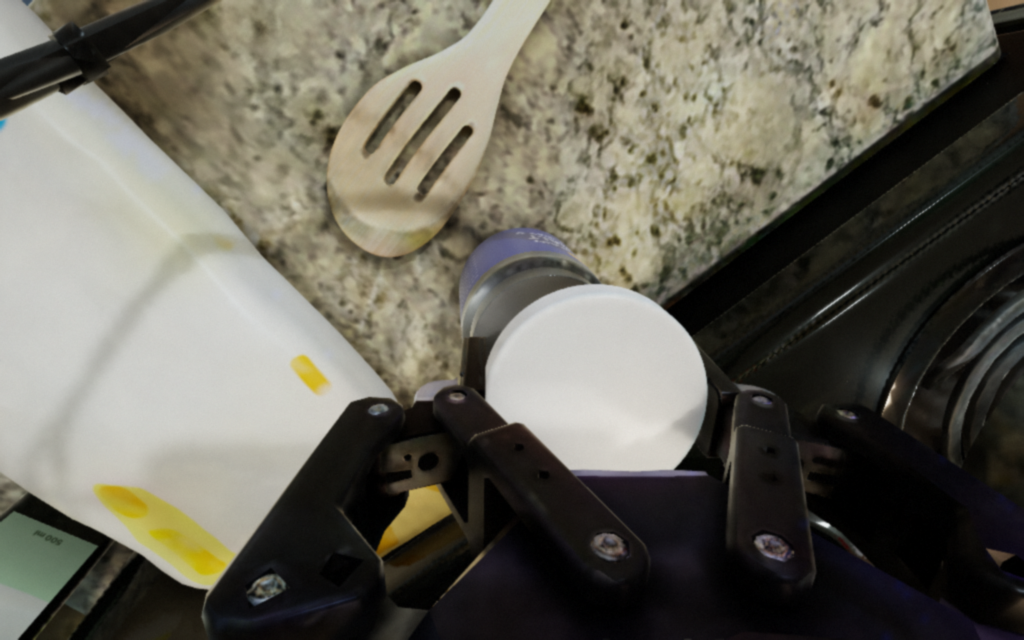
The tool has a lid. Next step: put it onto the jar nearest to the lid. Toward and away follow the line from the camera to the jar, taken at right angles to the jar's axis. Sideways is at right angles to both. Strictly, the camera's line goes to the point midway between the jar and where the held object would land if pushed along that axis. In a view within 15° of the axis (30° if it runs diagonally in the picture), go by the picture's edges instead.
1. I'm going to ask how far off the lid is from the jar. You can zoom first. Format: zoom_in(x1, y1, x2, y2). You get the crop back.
zoom_in(390, 180, 720, 510)
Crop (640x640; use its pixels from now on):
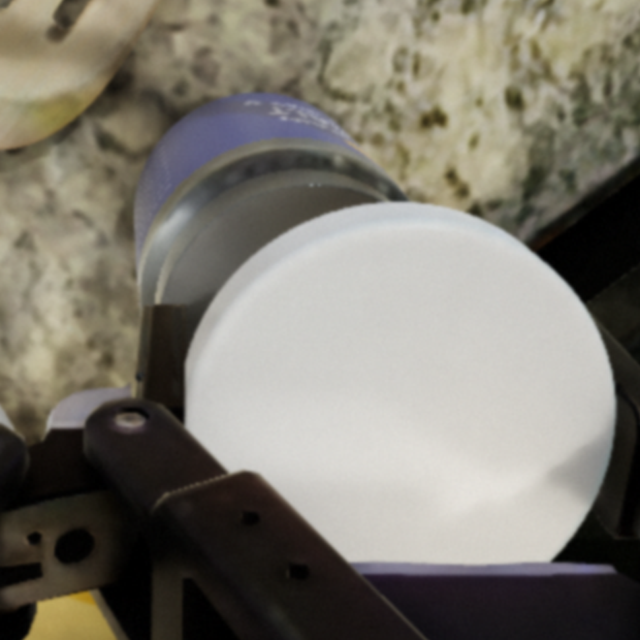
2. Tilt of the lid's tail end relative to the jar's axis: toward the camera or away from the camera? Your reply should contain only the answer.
toward
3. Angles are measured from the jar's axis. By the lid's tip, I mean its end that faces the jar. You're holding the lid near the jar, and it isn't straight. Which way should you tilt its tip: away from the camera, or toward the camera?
toward
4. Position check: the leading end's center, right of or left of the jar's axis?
right
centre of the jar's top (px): (306, 330)
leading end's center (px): (386, 407)
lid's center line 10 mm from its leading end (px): (401, 434)
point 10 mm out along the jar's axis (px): (317, 352)
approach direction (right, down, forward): [-0.13, -0.35, 0.93]
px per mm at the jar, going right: 5.2
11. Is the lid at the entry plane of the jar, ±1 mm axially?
no
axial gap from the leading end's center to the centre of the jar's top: 37 mm
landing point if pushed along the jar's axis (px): (333, 315)
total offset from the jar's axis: 6 mm
